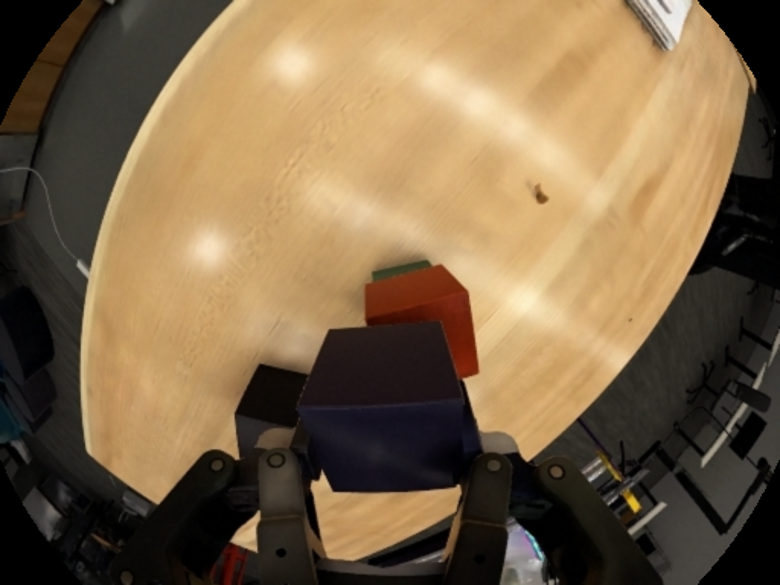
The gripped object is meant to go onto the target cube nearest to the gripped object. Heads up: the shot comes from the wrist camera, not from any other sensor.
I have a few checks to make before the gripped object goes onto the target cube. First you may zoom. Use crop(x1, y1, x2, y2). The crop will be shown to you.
crop(200, 230, 540, 570)
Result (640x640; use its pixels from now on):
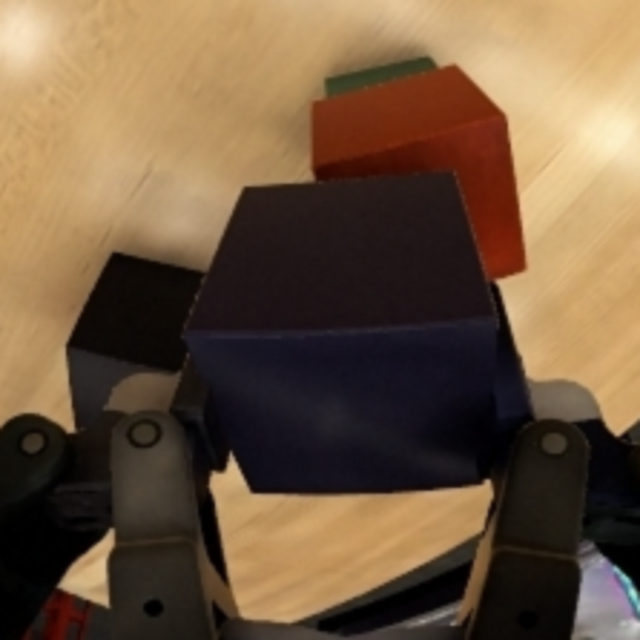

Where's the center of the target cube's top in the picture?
(429,225)

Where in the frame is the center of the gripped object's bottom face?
(358,266)

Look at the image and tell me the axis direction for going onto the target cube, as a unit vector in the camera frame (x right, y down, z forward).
[-0.09, -0.34, 0.94]

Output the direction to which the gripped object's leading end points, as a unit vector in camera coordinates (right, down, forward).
[0.02, -0.36, 0.93]

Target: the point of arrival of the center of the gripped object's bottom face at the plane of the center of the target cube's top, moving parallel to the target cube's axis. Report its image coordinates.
(355,247)

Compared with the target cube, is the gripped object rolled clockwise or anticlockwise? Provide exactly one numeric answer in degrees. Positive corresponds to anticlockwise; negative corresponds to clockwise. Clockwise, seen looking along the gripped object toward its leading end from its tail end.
-8

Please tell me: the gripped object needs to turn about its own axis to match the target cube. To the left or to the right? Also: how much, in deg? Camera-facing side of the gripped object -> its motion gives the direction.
Left, 8 deg

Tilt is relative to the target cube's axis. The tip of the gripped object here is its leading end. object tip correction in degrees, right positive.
-6

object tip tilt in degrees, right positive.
6

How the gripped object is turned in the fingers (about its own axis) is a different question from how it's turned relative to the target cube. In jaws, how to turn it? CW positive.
+6°

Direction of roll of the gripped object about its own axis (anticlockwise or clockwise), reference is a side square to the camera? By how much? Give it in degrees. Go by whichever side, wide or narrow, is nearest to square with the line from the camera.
Anticlockwise, 8 deg

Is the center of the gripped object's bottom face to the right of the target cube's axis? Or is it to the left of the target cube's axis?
Left

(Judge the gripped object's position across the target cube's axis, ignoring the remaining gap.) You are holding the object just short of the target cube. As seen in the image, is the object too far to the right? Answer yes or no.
No

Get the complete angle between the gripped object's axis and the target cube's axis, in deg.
6 deg
